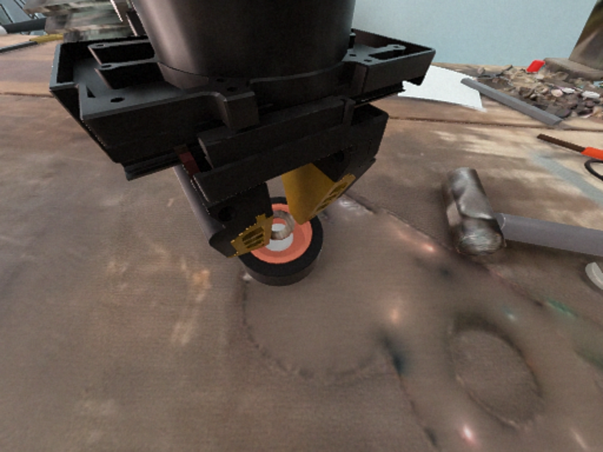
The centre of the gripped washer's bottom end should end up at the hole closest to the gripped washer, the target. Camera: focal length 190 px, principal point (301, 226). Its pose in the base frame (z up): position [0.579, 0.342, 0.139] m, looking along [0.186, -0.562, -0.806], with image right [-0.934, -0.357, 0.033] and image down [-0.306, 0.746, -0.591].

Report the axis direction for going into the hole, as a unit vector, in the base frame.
[0.00, 0.00, -1.00]
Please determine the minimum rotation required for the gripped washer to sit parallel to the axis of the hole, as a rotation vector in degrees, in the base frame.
[1, 1, 0]
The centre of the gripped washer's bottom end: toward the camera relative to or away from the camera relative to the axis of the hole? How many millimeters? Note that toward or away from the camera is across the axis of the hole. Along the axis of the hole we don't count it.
1.9 mm away
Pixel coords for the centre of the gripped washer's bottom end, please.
(277, 225)
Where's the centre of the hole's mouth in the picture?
(278, 230)
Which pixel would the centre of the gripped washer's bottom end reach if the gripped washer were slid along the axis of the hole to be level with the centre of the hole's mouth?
(277, 228)
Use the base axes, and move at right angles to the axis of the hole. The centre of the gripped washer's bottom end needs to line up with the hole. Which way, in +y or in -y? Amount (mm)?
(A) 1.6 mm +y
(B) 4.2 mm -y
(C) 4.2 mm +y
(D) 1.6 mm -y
A
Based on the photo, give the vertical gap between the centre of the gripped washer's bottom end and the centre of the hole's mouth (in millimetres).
3.6
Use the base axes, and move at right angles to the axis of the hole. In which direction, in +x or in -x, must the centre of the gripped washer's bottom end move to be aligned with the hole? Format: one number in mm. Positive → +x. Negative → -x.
-1.1
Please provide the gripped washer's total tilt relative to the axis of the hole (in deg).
1
